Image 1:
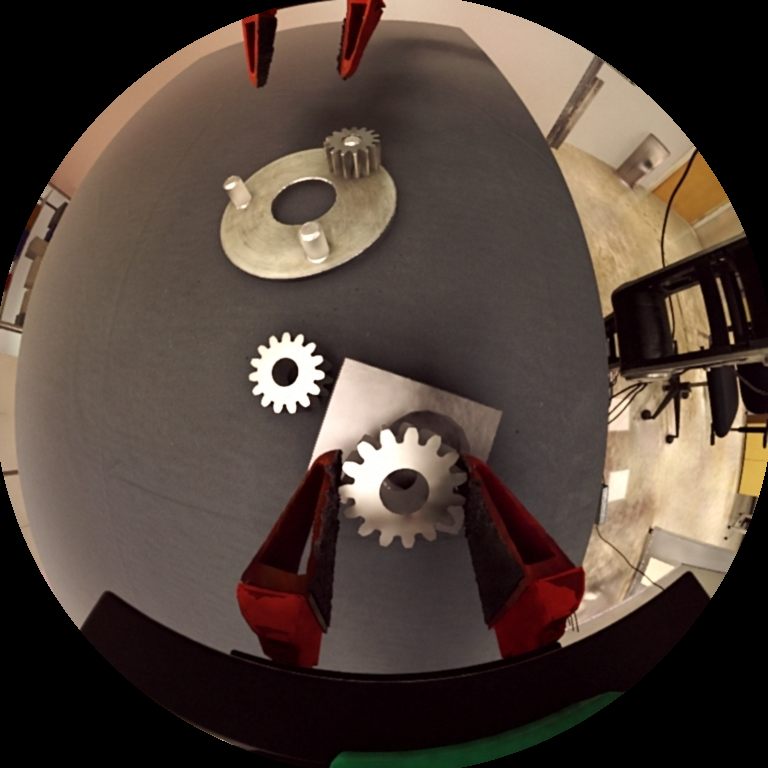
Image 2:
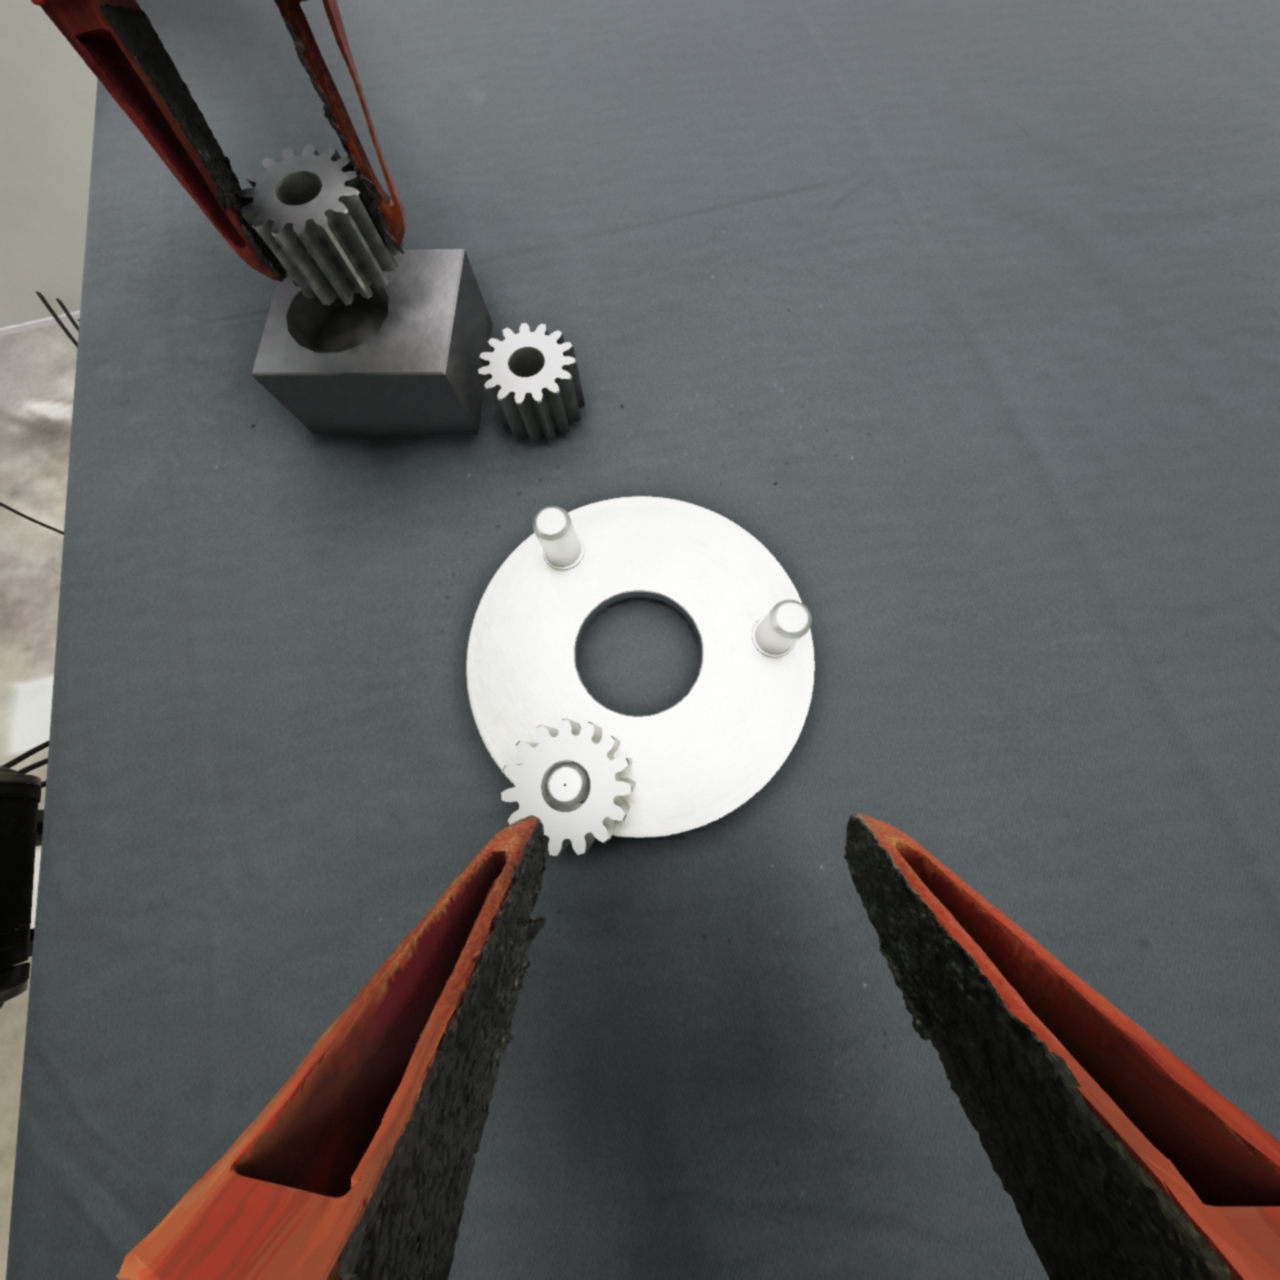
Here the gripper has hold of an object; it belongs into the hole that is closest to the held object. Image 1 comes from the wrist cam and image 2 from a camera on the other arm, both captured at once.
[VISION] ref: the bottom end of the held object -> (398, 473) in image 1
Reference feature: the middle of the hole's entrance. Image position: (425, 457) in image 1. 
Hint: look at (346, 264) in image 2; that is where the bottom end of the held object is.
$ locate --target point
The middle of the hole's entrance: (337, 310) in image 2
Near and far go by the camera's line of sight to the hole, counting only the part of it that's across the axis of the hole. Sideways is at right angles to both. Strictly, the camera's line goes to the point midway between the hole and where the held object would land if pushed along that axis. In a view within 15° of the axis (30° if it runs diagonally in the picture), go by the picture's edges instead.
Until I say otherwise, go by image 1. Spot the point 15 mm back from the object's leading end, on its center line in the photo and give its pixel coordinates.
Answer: (401, 483)
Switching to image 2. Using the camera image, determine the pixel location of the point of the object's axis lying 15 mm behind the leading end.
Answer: (320, 221)
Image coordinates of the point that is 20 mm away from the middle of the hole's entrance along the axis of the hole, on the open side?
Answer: (302, 261)
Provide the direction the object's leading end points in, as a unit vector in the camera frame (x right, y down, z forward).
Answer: [0.03, 0.24, 0.97]
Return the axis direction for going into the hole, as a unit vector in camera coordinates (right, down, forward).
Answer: [0.03, 0.25, 0.97]
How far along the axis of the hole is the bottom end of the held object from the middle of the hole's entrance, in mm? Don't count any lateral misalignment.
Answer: 12.8 mm
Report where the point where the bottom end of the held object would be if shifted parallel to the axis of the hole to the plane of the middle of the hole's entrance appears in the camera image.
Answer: (366, 295)
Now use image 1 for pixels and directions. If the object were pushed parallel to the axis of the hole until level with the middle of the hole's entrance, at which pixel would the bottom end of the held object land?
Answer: (396, 466)
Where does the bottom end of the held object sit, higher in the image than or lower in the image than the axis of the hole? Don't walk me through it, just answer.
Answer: lower
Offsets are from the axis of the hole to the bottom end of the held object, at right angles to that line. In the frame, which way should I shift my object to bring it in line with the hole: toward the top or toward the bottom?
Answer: top
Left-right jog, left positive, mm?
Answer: -12.9 mm
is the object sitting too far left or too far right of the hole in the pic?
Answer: too far left
